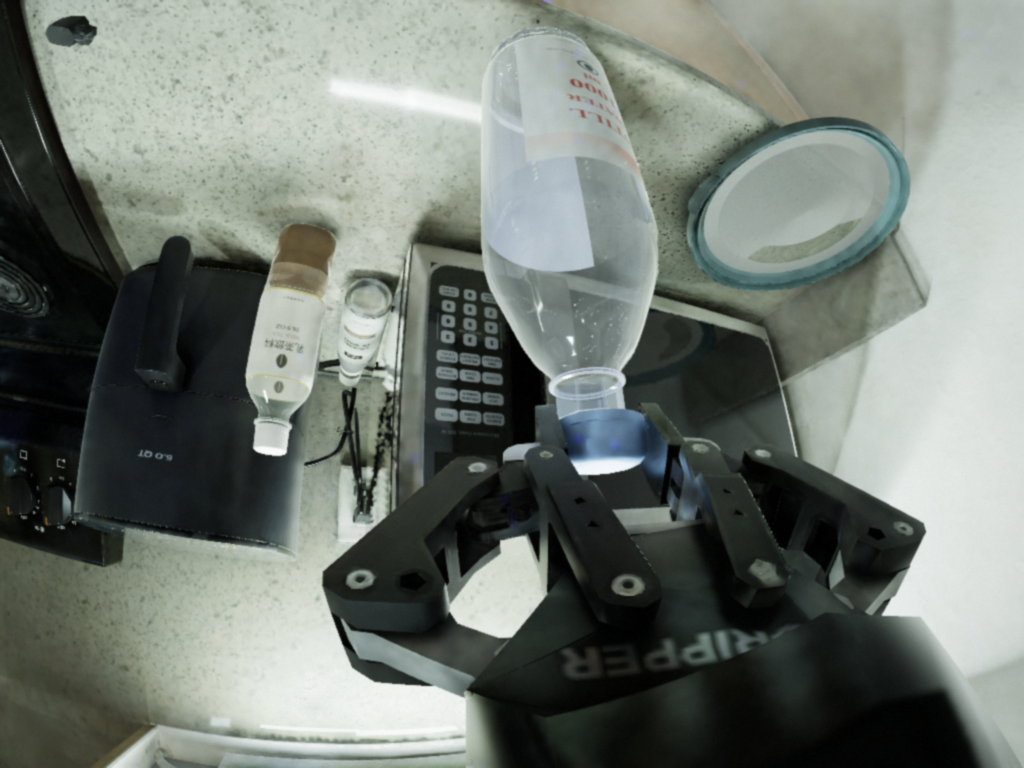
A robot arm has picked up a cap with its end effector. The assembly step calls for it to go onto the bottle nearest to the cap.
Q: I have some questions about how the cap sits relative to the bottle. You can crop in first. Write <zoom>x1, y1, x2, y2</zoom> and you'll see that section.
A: <zoom>510, 350, 660, 500</zoom>
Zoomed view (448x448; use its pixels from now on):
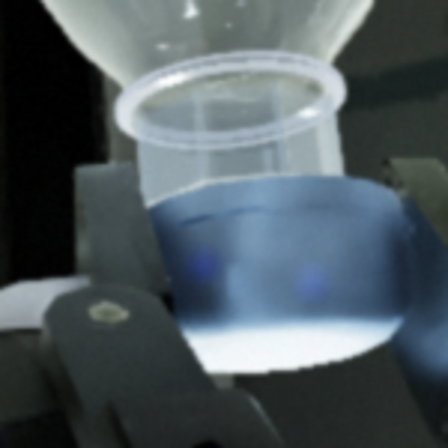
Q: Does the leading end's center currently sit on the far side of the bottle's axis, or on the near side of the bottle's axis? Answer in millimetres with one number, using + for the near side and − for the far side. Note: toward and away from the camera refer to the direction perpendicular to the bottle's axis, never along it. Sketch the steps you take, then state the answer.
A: Leading end at (265, 217), bottle at (243, 209)
Gap along the axis ≈ 4.4 mm
Pushed straight on, it lands at (261, 182)
Its miss has a component of 24.8 px to the near side
Scale that way ≈ 2.49 px/mm
Offset = 24.8 / 2.49 = 10.0 mm
Answer: 10.0
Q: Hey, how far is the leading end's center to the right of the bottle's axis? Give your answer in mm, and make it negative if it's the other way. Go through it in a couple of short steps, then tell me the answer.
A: Leading end at (265, 217), bottle at (243, 209)
Gap along the axis ≈ 4.4 mm
Pushed straight on, it lands at (261, 182)
Its miss has a component of 20.5 px right
Scale that way ≈ 8.08 px/mm
Offset = 20.5 / 8.08 = 2.5 mm
Answer: 2.5
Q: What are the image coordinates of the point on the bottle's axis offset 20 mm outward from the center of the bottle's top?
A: (258, 364)
